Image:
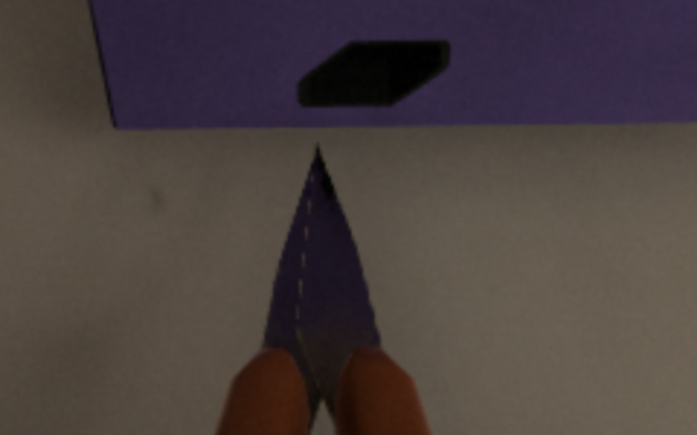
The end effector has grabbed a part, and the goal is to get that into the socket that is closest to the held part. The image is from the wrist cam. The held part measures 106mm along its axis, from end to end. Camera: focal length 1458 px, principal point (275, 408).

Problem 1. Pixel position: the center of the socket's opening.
(372, 74)

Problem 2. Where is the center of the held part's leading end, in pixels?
(316, 150)

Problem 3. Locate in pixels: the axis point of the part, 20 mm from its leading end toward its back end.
(320, 316)

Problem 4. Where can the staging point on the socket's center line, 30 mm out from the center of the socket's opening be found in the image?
(382, 392)

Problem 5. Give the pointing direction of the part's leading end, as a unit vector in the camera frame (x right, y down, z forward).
[0.00, -0.75, 0.66]

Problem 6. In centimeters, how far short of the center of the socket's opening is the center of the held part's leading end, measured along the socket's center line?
0.4 cm

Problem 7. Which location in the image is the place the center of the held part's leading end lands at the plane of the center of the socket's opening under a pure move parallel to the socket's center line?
(315, 116)

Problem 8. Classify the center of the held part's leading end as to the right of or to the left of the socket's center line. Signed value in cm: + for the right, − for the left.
-0.5

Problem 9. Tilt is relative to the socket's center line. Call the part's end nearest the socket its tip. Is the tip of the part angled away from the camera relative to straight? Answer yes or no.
yes

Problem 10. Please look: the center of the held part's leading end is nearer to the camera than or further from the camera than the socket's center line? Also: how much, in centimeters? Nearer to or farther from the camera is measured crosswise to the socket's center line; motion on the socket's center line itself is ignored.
0.5 cm further

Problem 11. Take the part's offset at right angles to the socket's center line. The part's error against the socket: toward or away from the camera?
Away
